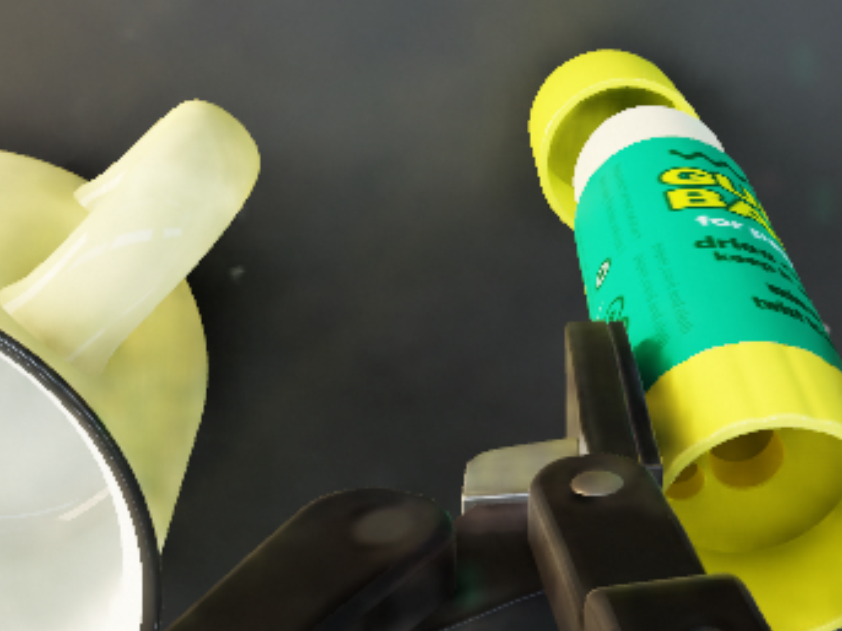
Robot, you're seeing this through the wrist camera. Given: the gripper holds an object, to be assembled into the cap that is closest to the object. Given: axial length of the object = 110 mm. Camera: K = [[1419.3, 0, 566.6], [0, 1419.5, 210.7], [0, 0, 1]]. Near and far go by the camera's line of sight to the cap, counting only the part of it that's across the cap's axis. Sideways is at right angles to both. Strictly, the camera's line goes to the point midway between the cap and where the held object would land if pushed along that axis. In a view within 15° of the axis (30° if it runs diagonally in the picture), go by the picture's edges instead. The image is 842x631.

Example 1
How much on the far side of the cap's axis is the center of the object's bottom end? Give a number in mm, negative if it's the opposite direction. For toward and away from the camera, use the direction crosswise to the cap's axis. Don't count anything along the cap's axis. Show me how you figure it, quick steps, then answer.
Leading end at [647, 170], cap at [624, 162]
Gap along the axis ≈ 2.0 mm
Pushed straight in, it lands at [646, 167]
Its miss has a component of 14.8 px away from the camera
Scale that way ≈ 5.36 px/mm
Offset = 14.8 / 5.36 = 2.8 mm
Answer: 2.8

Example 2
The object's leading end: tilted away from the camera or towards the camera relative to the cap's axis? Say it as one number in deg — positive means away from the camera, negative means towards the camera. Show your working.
If it were straight, the object would be seen about 18° from end-on
It's seen about 22° from end-on
Its back end leans 22 - 18 = 4° away from the camera, so its leading end points towards the camera
Answer: -4

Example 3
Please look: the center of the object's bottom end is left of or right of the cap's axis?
right

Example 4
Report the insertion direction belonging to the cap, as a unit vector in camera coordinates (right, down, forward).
[-0.09, -0.29, 0.95]

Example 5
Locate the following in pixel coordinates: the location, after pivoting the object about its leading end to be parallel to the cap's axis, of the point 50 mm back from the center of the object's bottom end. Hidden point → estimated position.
[698, 264]
